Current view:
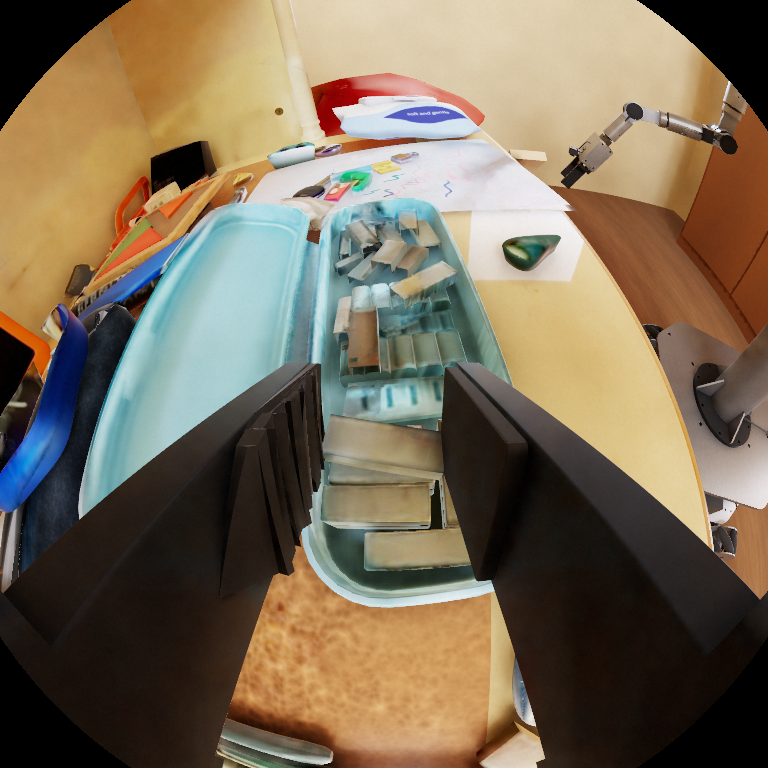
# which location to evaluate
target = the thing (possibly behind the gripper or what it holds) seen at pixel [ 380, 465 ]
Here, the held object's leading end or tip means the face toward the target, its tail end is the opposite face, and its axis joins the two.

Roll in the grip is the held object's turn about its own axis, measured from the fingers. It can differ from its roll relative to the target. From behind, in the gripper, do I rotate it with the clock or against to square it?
against
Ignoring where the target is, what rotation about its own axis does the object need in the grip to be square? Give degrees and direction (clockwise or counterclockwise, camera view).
10° counterclockwise
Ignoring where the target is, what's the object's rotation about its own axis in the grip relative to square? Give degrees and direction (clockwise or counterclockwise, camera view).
10° clockwise
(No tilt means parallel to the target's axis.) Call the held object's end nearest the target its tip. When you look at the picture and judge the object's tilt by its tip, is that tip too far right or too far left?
The tip is too far left.
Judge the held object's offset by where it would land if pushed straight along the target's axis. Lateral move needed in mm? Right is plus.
-2.6 mm
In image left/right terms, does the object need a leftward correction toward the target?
Yes
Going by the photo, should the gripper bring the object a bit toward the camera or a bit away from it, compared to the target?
A bit toward the camera, 0.9 mm.
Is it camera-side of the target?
No.
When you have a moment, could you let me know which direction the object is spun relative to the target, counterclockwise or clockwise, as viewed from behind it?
Clockwise
